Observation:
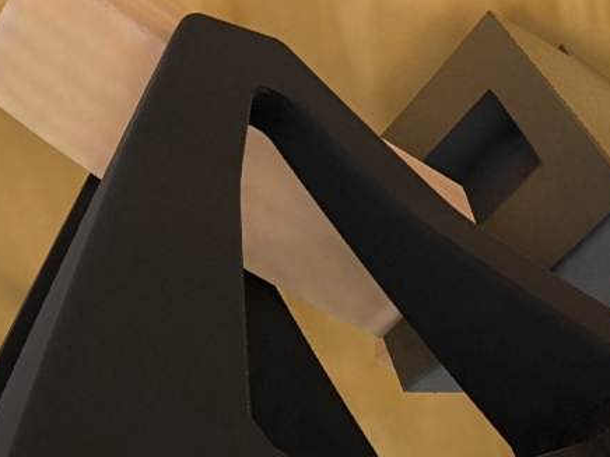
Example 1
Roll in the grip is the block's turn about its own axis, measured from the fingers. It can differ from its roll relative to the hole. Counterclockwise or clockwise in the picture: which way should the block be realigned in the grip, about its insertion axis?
clockwise

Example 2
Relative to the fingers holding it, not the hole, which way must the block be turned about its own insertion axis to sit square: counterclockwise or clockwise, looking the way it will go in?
Clockwise

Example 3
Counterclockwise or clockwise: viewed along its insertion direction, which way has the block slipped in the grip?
It has slipped counterclockwise in the grip.

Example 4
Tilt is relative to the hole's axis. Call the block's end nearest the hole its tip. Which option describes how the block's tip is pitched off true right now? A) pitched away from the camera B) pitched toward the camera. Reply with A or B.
B

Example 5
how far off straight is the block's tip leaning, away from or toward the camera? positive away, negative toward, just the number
-22°

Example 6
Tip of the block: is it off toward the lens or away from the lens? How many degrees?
Toward the lens, 22°

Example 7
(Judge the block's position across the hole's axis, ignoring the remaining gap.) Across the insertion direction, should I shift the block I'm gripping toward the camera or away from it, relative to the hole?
I should shift it away from the camera.

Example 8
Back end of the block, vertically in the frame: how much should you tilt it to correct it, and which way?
14°, down

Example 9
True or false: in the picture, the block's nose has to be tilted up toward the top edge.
True

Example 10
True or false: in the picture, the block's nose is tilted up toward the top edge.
False

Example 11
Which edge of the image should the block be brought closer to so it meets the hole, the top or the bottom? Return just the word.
top

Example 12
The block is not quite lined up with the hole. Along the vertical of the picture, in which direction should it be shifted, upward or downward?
Upward

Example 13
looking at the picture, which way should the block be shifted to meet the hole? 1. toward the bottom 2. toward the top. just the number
2

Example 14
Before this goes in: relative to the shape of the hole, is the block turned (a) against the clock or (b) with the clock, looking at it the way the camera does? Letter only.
a
